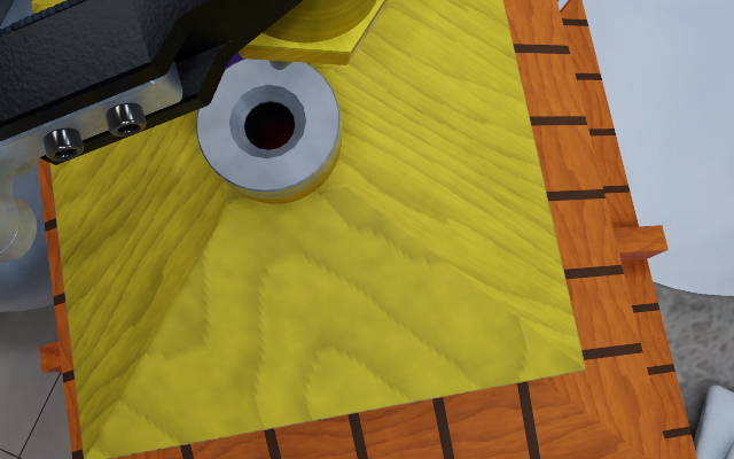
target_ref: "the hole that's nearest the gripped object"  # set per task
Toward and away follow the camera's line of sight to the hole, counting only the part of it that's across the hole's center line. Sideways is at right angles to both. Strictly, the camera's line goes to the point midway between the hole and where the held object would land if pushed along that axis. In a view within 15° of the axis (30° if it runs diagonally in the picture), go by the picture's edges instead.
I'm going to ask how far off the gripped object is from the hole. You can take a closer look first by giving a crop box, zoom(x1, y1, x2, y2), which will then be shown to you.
zoom(190, 0, 420, 230)
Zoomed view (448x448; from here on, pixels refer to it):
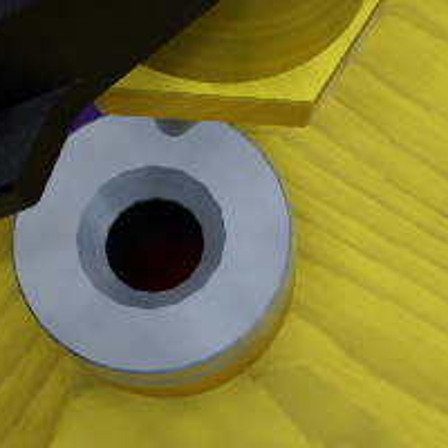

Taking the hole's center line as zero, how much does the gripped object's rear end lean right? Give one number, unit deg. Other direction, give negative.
13

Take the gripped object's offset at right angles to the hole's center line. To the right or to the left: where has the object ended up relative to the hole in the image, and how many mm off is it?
To the right, 6.8 mm

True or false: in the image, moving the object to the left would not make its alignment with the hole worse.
True

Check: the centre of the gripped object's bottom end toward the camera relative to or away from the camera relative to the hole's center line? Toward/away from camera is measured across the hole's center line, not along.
away

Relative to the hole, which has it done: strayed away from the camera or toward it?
away
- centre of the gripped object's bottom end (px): (173, 119)
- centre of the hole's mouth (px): (150, 236)
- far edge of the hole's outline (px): (125, 176)
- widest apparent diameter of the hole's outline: 139 px
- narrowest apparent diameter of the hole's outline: 129 px
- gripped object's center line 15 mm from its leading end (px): (187, 53)
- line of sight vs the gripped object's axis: 25 deg
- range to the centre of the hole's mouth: 23.8 cm
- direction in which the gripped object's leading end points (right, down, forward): [-0.16, 0.27, 0.95]
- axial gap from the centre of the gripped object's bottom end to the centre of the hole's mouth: 15.5 mm
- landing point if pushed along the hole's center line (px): (193, 174)
